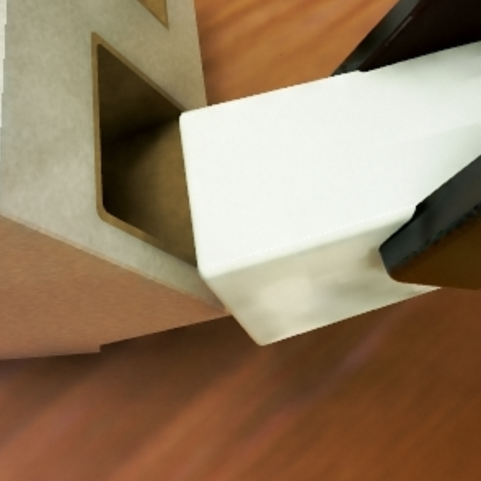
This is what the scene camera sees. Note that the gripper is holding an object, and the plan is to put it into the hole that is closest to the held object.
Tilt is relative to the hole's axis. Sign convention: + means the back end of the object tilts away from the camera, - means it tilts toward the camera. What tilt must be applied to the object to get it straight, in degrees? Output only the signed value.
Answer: -10
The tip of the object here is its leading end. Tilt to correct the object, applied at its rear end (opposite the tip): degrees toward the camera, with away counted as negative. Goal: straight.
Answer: 10°
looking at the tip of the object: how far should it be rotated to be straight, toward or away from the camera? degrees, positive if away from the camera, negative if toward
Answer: +10°
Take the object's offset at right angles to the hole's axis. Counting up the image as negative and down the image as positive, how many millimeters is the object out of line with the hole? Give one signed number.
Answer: +18 mm
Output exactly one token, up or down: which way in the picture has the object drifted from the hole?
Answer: down
